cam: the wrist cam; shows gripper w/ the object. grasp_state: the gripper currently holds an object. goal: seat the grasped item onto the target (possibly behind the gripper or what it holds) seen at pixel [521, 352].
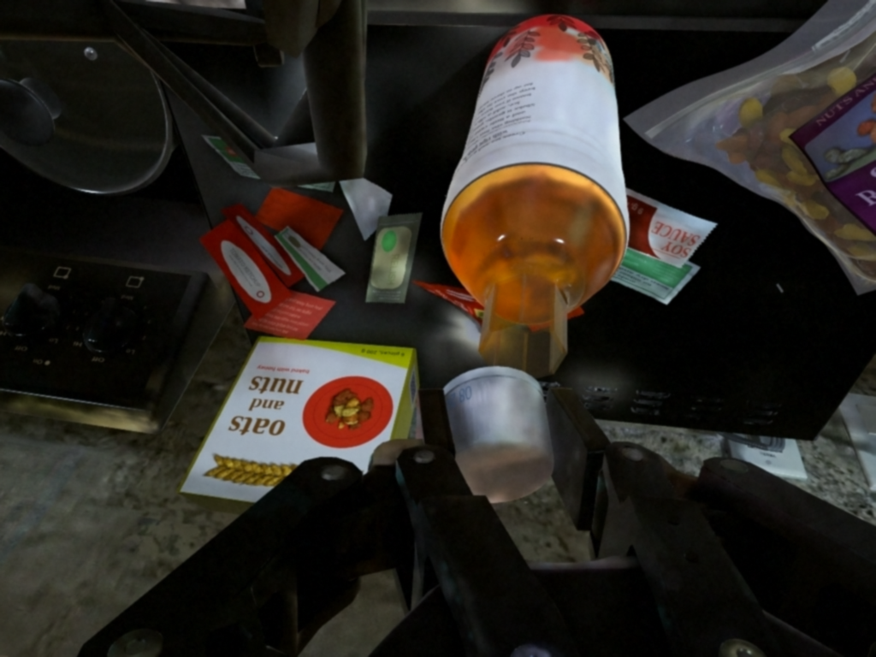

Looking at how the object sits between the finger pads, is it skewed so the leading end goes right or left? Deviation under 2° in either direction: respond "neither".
neither
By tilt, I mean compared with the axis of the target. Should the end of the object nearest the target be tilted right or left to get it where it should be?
right
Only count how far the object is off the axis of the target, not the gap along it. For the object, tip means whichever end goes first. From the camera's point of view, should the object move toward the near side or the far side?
Toward the near side.
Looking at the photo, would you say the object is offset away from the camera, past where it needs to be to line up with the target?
Yes
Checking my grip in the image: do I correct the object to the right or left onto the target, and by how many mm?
Right, 8 mm
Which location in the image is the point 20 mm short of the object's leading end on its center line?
(497, 460)
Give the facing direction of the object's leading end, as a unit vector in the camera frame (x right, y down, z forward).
[-0.03, -0.68, 0.74]
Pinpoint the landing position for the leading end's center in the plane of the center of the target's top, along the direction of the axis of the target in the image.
(493, 371)
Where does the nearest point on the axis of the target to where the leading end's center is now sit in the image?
(520, 383)
